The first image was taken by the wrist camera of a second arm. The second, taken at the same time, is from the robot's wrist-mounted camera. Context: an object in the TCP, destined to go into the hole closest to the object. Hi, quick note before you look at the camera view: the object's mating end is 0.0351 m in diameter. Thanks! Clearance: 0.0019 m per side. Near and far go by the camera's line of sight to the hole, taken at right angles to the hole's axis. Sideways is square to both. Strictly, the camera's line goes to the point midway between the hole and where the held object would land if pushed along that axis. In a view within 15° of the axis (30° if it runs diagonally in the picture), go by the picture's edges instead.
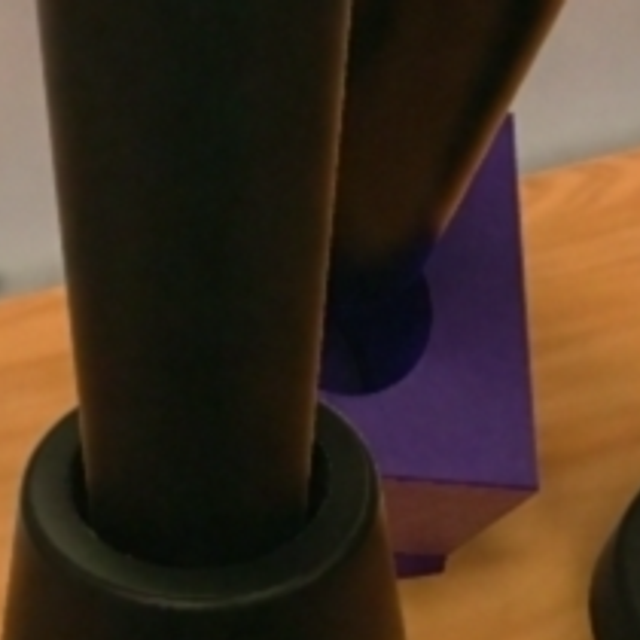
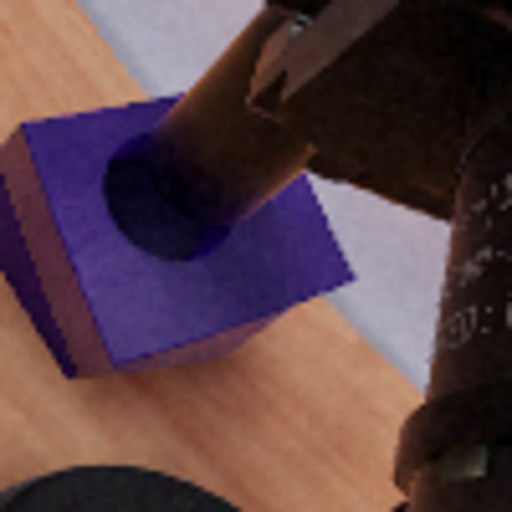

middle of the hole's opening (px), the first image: (339, 295)
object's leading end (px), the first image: (338, 222)
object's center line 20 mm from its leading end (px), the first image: (373, 135)
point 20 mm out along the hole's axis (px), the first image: (387, 230)
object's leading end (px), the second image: (203, 169)
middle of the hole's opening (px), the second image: (171, 195)
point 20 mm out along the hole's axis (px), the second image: (196, 179)
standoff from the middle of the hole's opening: 8.7 mm
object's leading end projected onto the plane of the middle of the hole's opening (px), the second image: (192, 177)
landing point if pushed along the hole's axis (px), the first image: (318, 251)

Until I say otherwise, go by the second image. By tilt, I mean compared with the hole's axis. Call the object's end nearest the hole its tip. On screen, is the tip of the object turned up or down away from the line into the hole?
down

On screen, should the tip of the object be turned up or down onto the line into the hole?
up

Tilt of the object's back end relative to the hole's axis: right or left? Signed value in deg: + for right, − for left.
+1

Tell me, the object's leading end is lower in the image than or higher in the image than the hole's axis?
higher

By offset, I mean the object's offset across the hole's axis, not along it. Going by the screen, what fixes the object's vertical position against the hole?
Bring it lower

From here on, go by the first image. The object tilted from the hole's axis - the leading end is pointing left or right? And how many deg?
9° right

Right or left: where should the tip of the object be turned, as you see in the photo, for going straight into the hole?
left
